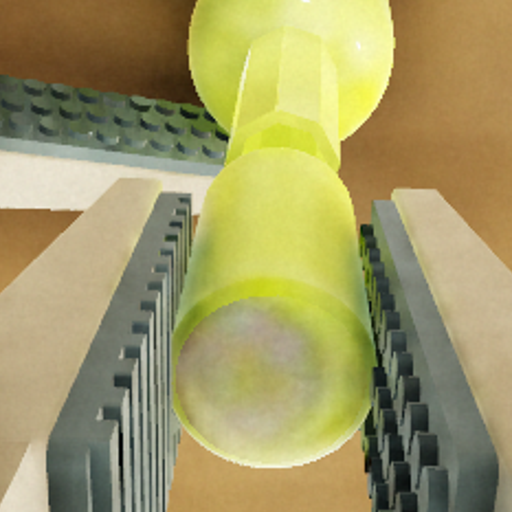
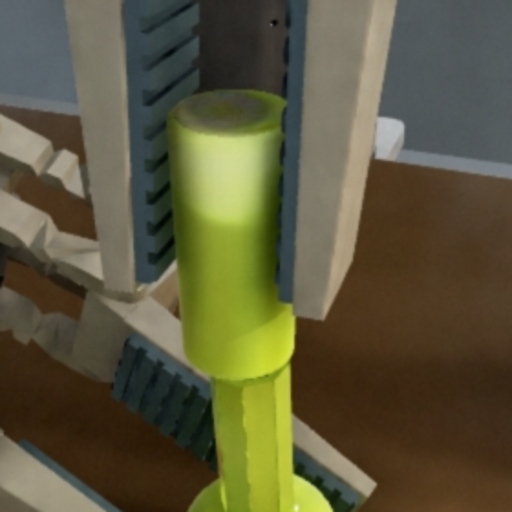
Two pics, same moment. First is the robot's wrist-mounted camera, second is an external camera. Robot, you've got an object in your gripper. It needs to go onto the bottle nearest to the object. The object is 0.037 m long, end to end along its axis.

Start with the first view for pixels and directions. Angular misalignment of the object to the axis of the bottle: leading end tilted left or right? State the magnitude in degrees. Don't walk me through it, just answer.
1° left

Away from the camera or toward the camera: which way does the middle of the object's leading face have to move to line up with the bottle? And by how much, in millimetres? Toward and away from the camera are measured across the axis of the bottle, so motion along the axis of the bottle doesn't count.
4.1 mm toward

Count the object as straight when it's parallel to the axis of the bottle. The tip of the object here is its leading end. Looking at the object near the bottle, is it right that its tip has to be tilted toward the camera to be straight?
Yes

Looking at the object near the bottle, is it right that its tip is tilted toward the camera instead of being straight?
No

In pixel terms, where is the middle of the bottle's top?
(281, 166)

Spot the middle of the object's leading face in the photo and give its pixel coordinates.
(277, 220)

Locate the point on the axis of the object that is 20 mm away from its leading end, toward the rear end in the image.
(274, 296)

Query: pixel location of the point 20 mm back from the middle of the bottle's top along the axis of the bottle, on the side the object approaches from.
(276, 246)

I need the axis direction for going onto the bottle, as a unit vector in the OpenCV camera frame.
[0.04, -0.60, 0.80]

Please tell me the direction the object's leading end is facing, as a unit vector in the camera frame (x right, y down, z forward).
[0.02, -0.54, 0.84]

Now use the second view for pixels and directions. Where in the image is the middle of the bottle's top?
(248, 359)

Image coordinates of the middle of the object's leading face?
(238, 349)

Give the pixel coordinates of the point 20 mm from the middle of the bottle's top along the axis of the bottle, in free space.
(242, 251)

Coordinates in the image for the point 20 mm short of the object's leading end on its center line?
(236, 229)

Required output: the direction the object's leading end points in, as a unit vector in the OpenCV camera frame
[0.01, 0.77, 0.64]

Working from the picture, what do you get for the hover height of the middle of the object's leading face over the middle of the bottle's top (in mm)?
5.2

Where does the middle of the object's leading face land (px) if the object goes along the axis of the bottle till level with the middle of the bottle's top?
(240, 376)

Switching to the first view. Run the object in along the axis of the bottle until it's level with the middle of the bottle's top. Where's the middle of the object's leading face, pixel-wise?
(278, 201)

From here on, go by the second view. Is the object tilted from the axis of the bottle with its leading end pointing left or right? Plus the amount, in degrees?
2° left

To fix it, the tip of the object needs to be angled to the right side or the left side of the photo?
It needs to be angled to the right side.

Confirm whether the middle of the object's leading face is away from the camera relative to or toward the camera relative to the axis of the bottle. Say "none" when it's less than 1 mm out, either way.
toward
